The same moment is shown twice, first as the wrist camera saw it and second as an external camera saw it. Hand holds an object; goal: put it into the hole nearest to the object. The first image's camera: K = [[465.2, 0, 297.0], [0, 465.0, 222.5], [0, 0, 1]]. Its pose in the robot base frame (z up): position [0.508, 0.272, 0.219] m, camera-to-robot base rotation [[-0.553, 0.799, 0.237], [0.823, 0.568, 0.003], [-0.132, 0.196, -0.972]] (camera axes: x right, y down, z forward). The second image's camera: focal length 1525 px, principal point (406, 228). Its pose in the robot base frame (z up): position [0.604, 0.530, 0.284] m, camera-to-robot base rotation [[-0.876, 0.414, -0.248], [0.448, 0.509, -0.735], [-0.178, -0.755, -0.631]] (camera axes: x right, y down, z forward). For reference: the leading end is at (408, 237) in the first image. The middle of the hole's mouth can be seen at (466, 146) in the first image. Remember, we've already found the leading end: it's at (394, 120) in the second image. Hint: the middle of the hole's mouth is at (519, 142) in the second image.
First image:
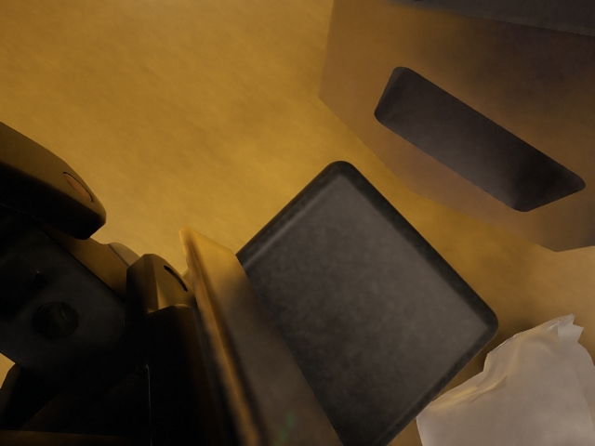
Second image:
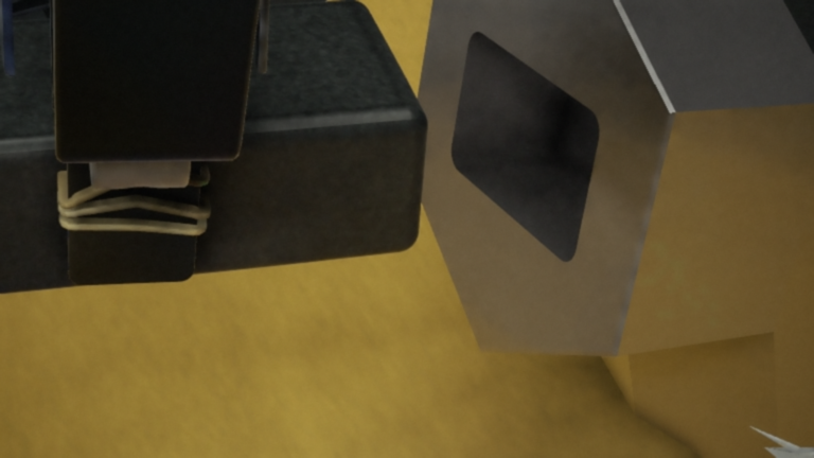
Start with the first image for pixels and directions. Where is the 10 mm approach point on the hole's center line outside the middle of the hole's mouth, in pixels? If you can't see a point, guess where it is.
(446, 177)
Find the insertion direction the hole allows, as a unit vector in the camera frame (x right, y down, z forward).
[0.56, -0.81, 0.16]
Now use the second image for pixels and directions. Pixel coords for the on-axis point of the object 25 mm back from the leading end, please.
(270, 130)
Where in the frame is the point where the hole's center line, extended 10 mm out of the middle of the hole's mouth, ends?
(478, 145)
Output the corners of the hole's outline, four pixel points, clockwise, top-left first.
(471, 25), (604, 119), (571, 269), (448, 162)
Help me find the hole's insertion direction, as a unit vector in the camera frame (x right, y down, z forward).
[0.88, -0.09, 0.47]
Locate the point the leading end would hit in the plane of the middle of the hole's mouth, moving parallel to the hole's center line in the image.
(522, 112)
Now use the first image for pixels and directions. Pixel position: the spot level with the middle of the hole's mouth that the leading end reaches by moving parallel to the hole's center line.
(473, 135)
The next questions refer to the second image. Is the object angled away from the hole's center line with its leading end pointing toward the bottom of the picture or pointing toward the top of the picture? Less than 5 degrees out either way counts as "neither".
neither
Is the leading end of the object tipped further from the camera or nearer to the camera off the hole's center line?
nearer
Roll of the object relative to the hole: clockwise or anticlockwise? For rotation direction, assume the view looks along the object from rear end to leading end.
clockwise
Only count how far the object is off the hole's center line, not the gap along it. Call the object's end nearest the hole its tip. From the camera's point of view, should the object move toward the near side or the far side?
Toward the far side.
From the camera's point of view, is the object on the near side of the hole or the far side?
The near side.
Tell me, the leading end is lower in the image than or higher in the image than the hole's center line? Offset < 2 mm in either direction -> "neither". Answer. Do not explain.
higher
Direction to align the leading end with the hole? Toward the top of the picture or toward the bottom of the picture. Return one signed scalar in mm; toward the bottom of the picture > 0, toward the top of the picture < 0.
+6.2
